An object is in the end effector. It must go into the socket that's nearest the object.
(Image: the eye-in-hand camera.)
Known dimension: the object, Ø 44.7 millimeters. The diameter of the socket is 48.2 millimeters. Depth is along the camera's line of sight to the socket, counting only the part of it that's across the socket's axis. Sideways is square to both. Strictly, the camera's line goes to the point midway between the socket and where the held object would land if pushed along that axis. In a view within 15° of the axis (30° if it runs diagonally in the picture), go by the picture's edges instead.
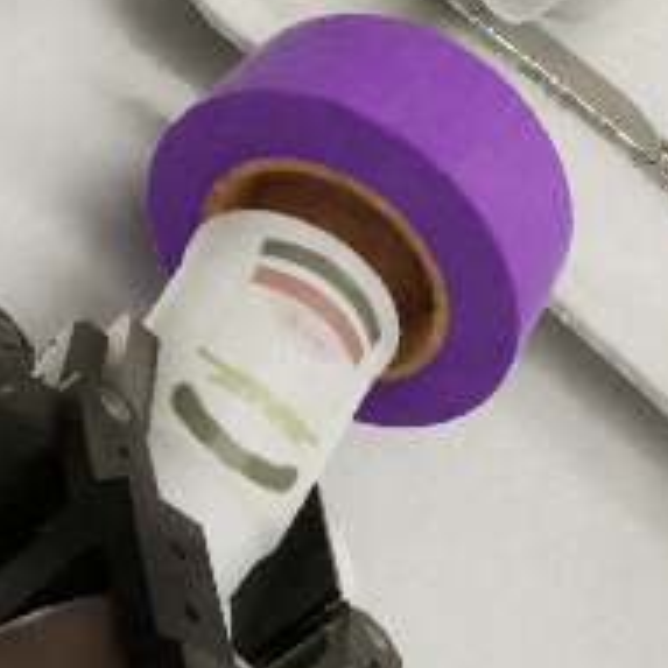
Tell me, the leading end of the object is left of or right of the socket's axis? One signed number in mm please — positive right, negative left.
-1.6

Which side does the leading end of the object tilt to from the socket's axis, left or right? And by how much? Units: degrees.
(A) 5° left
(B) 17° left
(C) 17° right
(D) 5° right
A

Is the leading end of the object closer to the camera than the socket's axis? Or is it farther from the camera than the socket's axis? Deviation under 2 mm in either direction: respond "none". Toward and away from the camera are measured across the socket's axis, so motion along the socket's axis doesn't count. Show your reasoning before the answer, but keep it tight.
Leading end at [292, 297], socket at [319, 276]
Gap along the axis ≈ 4.1 mm
Pushed straight in, it lands at [302, 284]
Its miss has a component of 15.8 px farther from the camera
Scale that way ≈ 3.35 px/mm
Offset = 15.8 / 3.35 = 4.7 mm
=> Farther

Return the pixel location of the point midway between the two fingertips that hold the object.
[197, 433]

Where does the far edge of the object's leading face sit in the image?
[253, 347]

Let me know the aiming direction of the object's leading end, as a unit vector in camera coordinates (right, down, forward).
[0.37, -0.75, 0.54]

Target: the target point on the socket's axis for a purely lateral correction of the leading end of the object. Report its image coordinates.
[308, 289]
